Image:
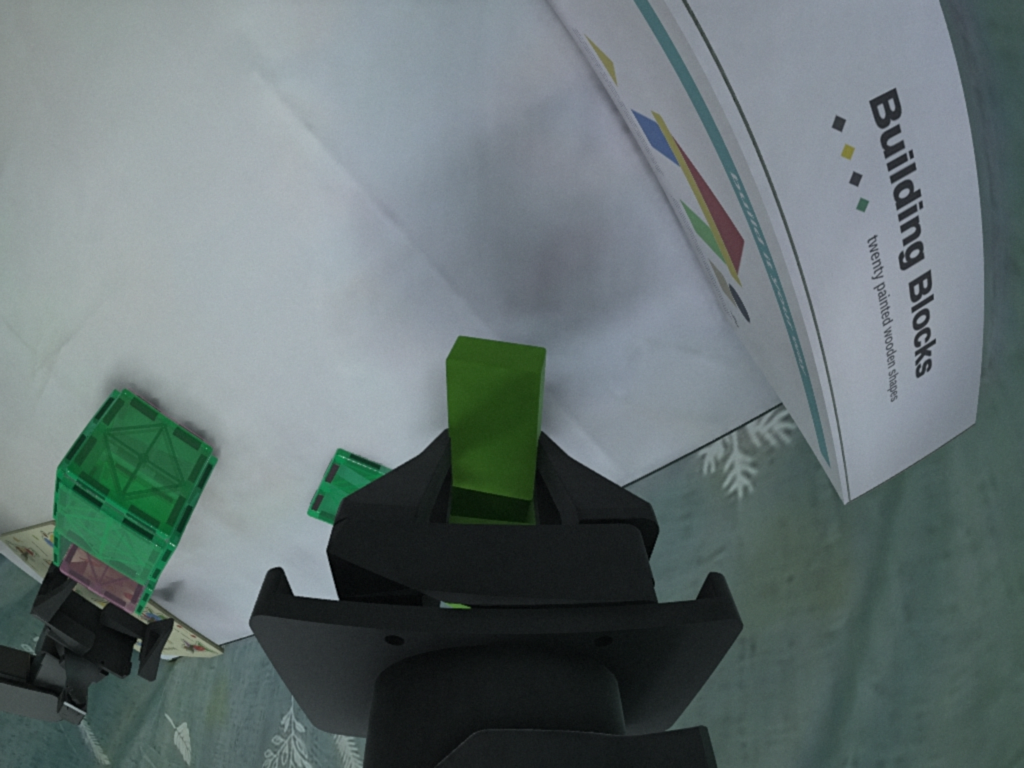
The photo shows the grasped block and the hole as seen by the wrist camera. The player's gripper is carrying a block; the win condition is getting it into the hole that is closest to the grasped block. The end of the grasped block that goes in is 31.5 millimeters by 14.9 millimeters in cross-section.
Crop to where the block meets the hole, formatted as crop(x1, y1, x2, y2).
crop(360, 300, 660, 600)
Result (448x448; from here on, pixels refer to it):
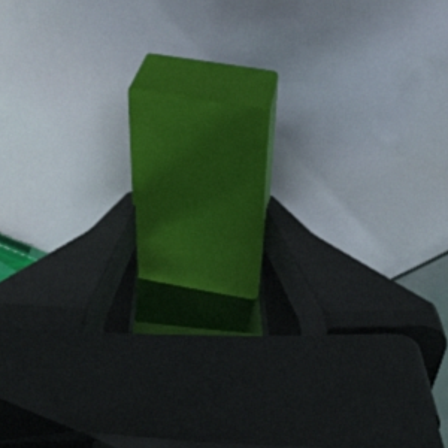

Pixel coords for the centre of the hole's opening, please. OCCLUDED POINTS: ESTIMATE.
(200, 300)

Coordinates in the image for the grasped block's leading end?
(201, 268)

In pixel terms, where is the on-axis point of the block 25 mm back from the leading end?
(206, 197)

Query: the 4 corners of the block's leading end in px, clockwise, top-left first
(150, 237), (265, 258), (256, 301), (135, 278)

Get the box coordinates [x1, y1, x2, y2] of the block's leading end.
[135, 237, 265, 301]

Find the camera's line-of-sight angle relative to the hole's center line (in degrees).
40

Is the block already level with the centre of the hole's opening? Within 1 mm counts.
No

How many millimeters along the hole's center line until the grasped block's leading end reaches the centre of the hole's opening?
24.1 mm

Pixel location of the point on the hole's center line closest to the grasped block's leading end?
(215, 243)

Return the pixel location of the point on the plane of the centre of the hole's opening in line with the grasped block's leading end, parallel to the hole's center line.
(187, 325)

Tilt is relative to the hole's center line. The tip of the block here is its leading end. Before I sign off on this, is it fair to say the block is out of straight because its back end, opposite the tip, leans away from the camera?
No

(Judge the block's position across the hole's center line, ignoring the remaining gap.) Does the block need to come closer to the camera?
No.

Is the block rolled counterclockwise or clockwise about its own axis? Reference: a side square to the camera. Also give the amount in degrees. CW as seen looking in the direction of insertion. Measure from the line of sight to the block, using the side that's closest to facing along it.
8 degrees clockwise

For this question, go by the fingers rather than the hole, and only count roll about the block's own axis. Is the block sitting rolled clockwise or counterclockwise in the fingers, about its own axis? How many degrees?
12 degrees clockwise

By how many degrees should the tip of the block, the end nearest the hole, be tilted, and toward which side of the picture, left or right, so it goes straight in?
6° to the left

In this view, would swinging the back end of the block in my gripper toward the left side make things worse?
Yes

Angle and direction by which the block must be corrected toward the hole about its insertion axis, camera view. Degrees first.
11° counterclockwise

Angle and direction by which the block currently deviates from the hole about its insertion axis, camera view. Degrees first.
11° clockwise
